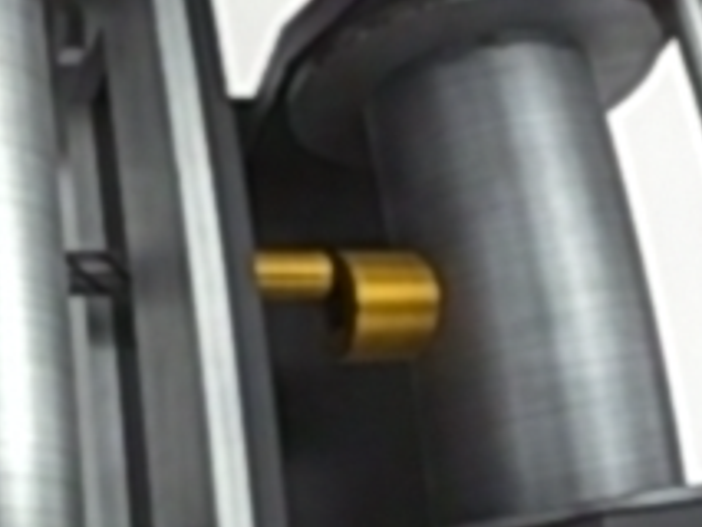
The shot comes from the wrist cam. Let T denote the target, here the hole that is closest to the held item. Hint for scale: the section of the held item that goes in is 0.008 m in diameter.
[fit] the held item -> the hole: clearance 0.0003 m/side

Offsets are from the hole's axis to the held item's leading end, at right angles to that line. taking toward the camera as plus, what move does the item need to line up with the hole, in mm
-4.5 mm
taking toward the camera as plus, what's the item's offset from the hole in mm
+4.5 mm
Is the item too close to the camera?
Yes.
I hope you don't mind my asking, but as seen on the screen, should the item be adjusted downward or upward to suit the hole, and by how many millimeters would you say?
Downward, 5.8 mm
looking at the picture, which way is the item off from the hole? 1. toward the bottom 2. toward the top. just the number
2
